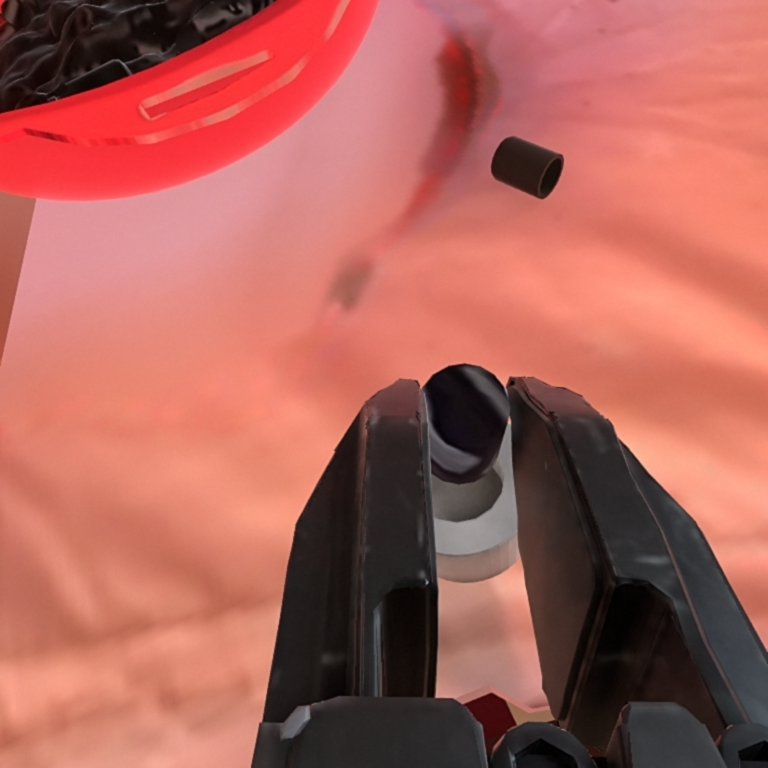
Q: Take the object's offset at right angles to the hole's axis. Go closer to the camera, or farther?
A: Farther.
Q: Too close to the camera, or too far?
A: Too close.
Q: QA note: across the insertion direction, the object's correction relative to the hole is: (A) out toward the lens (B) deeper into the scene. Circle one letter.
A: B
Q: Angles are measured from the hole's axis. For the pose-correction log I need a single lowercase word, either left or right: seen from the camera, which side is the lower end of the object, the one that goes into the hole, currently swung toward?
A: left
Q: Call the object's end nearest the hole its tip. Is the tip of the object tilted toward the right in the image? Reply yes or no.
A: no
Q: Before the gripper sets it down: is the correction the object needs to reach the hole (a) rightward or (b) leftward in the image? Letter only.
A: b
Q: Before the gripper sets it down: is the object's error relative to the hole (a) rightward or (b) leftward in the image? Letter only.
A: a
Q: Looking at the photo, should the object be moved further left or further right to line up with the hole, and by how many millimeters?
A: Further left, 2 mm
